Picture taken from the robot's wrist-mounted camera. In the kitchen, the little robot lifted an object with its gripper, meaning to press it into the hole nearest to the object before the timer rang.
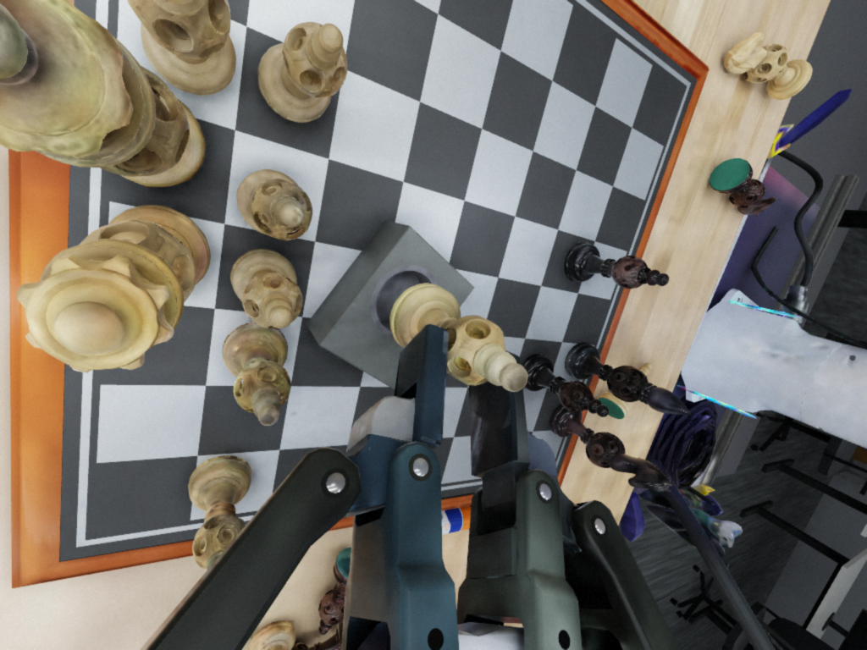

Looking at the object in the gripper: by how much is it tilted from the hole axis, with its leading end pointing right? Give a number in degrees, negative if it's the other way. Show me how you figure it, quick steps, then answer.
Leading end at (421, 316)
50 mm back along its center line: (486, 359)
If it were straight, that would be at (493, 364)
The difference has a component of 7.0 px left
At about 2.82 px/mm, that's 7.0 / 2.82 = 2.5 mm
Its rear end leans asin(2.5 / 50) = 3° that way, so its leading end points right
Answer: 3

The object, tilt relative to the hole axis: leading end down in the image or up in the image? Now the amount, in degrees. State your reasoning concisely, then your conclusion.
Leading end at (421, 316)
50 mm back along its center line: (486, 359)
If it were straight, that would be at (493, 364)
The difference has a component of 6.8 px up in the image
At about 3.02 px/mm, that's 6.8 / 3.02 = 2.3 mm
Its rear end leans asin(2.3 / 50) = 3° that way, so its leading end points down in the image
Answer: down, 3°

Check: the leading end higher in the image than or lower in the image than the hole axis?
higher

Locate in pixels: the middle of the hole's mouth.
(406, 302)

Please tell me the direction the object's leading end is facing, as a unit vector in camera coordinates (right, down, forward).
[-0.42, -0.27, 0.87]

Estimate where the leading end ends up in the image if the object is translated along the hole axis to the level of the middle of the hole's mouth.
(392, 298)

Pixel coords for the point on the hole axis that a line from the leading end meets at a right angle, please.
(437, 322)
